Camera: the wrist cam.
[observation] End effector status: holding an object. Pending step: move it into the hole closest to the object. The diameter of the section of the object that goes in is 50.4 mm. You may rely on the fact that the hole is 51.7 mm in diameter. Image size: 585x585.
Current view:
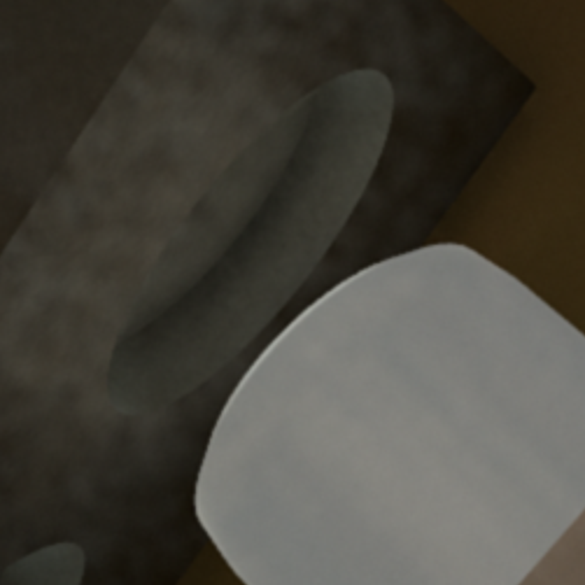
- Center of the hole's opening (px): (258, 247)
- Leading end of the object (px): (332, 380)
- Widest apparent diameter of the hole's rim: 429 px
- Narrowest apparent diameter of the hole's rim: 132 px
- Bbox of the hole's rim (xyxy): [107, 68, 392, 415]
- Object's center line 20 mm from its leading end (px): (439, 484)
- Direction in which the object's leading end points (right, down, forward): [-0.70, -0.65, 0.30]
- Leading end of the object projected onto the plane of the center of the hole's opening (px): (240, 307)
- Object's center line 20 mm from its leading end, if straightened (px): (454, 477)
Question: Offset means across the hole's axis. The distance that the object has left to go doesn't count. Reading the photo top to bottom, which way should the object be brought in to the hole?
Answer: Toward the top
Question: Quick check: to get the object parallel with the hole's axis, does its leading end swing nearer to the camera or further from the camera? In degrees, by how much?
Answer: 12° nearer
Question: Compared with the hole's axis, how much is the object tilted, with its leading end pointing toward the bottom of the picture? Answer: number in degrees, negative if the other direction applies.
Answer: -5
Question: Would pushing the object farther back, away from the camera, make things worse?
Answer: Yes
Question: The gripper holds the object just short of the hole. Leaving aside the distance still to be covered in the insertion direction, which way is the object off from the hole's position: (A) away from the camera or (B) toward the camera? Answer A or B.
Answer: A
